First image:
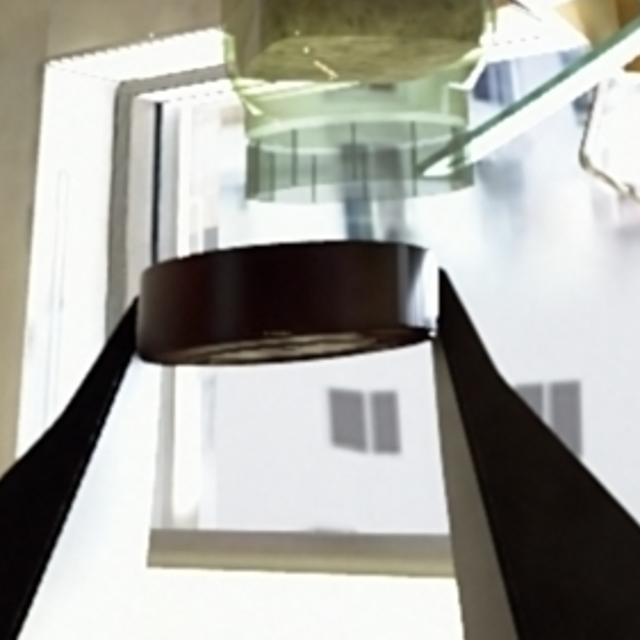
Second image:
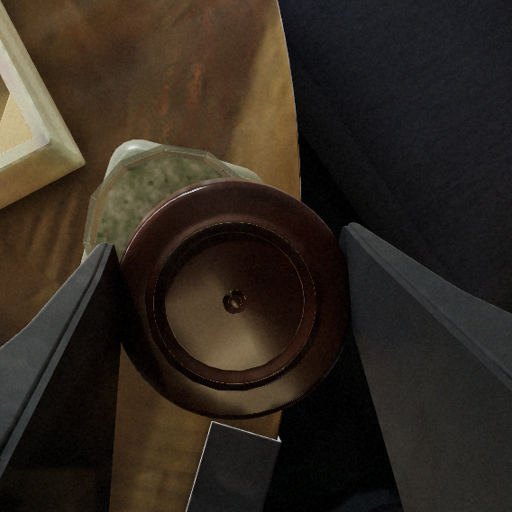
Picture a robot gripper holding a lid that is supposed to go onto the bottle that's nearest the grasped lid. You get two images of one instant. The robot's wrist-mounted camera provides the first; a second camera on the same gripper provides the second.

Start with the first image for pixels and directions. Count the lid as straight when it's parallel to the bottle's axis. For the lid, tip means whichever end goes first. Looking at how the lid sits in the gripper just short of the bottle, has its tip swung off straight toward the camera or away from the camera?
Its tip has swung 7° away from the camera.
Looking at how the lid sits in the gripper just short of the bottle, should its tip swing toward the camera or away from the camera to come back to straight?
Its tip should swing 7° toward the camera.
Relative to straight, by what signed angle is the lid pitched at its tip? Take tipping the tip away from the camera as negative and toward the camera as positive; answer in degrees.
-7°
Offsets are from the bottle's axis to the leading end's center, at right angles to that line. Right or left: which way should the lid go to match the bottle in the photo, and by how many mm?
Right, 11 mm
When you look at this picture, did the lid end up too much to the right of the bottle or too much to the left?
left
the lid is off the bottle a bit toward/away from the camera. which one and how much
toward, 12 mm
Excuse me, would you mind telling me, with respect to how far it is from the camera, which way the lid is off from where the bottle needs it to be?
Too near the camera
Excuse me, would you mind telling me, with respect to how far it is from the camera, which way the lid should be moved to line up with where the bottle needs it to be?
Farther from the camera
